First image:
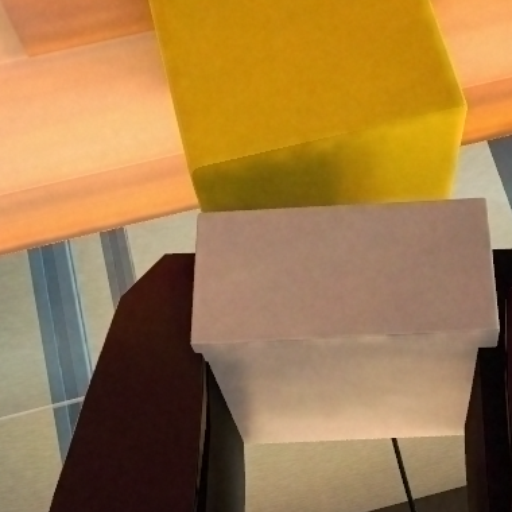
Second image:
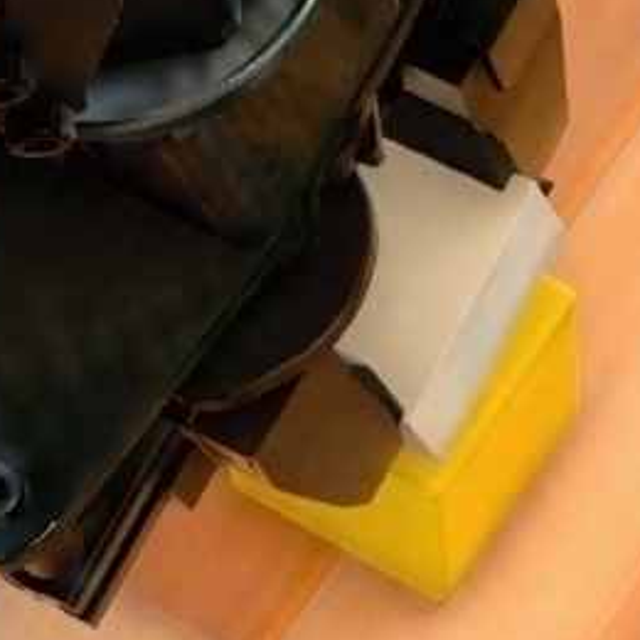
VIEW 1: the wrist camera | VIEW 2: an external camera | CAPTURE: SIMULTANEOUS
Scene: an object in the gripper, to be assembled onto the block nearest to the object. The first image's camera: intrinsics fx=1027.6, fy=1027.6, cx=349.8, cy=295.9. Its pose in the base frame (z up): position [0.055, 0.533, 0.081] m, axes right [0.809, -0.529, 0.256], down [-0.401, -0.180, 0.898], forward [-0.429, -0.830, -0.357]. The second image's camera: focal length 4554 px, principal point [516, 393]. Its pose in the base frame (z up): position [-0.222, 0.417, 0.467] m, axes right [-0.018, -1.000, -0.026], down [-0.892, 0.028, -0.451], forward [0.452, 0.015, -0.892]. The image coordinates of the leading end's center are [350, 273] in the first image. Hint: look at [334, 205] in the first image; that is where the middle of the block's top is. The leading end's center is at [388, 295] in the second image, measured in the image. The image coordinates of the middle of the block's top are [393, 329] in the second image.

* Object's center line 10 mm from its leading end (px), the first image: [352, 355]
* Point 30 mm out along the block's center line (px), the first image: [406, 455]
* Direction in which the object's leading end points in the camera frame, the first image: [-0.02, -0.89, 0.45]
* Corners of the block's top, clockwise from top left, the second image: [353, 166], [581, 288], [435, 499], [204, 371]
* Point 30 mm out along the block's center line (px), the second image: [379, 194]
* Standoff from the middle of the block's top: 8.6 mm
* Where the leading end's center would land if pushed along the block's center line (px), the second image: [392, 332]
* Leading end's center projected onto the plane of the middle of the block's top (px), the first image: [331, 206]

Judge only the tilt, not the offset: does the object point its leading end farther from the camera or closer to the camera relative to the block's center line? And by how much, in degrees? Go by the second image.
7 degrees farther

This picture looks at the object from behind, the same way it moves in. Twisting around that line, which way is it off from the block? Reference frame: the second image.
Counterclockwise.

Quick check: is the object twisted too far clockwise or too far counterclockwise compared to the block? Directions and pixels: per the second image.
counterclockwise

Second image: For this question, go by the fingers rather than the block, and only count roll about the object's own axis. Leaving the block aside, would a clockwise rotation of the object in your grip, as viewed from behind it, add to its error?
No

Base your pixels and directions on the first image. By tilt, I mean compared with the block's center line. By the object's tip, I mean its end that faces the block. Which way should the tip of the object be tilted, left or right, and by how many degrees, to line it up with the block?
Left, 13 degrees

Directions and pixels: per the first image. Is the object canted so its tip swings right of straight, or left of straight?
Right
